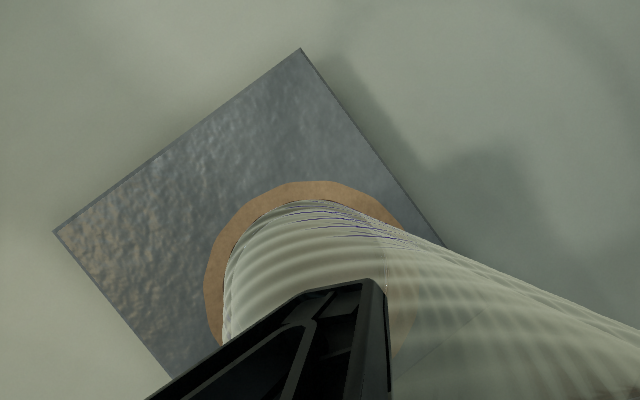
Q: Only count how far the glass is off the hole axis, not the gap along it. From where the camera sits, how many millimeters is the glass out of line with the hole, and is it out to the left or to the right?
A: 2.3 mm, to the left
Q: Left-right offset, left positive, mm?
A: 2.3 mm
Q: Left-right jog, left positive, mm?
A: -2.3 mm
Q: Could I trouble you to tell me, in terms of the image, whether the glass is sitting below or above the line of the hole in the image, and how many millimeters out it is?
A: Above, 3.8 mm
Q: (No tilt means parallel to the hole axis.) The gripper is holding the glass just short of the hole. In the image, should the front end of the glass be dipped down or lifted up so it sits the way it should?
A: down
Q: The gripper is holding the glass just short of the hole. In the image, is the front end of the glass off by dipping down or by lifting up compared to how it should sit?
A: up
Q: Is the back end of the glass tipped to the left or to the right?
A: right
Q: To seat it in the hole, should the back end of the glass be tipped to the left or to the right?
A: left
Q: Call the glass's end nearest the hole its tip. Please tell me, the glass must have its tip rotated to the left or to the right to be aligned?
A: To the right.
